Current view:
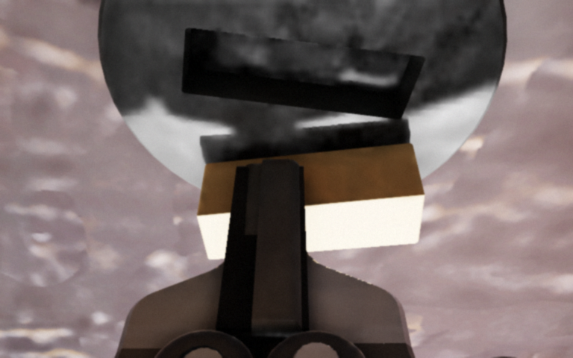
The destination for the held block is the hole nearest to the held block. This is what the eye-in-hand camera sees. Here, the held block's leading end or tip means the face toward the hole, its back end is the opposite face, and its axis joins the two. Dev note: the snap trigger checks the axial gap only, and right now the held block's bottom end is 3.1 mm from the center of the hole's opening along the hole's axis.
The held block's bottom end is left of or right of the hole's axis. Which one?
right
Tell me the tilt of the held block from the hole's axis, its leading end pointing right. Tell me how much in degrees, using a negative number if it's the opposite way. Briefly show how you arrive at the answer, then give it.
Leading end at (308, 176)
10 mm back along its center line: (309, 211)
If it were straight, that would be at (308, 211)
The difference has a component of 1.2 px right
At about 5.22 px/mm, that's 1.2 / 5.22 = 0.2 mm
Its back end leans asin(0.2 / 10) = 1° that way, so its leading end points left
=> -1
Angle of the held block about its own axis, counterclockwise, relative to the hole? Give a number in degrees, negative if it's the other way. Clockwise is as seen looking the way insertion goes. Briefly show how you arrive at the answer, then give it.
Across its leading end, its midline runs from (209, 185) to (411, 166)
Matched to the hole, that would run from (207, 166) to (407, 186)
So it's rolled about 15° counterclockwise
=> 15
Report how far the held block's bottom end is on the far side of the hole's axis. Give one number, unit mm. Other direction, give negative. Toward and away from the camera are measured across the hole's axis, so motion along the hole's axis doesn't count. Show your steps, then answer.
Leading end at (308, 176), hole at (300, 75)
Gap along the axis ≈ 3.1 mm
Pushed straight in, it lands at (308, 166)
Its miss has a component of 90.5 px away from the camera
Scale that way ≈ 4.1 px/mm
Offset = 90.5 / 4.1 = 22.1 mm
=> 22.1
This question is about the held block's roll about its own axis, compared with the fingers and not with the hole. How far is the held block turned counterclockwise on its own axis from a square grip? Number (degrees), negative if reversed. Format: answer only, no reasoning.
7
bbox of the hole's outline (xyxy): [181, 25, 426, 120]
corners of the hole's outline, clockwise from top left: (182, 25), (426, 57), (405, 120), (181, 92)
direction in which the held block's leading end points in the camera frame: [0.01, -0.67, 0.74]
